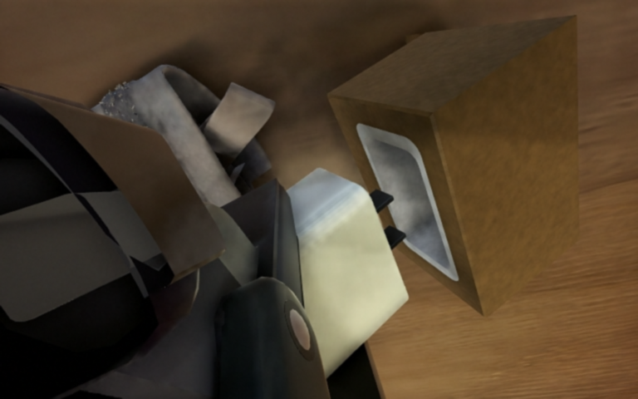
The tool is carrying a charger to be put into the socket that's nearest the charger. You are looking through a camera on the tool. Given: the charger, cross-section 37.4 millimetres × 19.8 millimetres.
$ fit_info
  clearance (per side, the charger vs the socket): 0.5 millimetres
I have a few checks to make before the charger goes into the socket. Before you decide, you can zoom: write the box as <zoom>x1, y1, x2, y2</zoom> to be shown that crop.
<zoom>260, 10, 530, 280</zoom>
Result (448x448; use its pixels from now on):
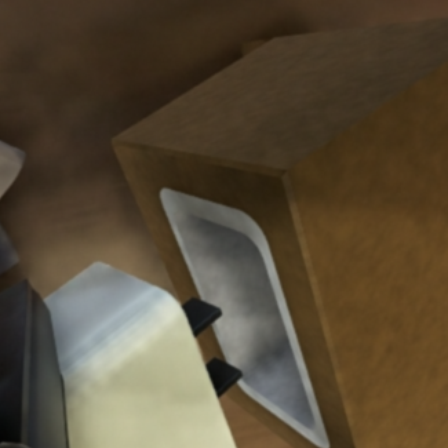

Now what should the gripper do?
Tilt the charger's back end 4° up in the image and 6° away from the camera, pivoting on its leading end. Twist it 2° counterclockwise, as seen from its back end. Move the charger 0.001 m down in the image and 0.002 m away from the camera. Then slide it straight in.
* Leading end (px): (218,336)
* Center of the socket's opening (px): (245,323)
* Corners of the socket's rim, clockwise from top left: (168,206), (256,237), (320,437), (238,378)
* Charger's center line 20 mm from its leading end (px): (119,420)
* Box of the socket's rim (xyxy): [168, 206, 320, 437]
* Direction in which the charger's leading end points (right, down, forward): [0.76, -0.58, 0.28]
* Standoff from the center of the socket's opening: 0.006 m
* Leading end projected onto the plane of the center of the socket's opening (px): (246,316)
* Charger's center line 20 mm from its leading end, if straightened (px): (112,414)
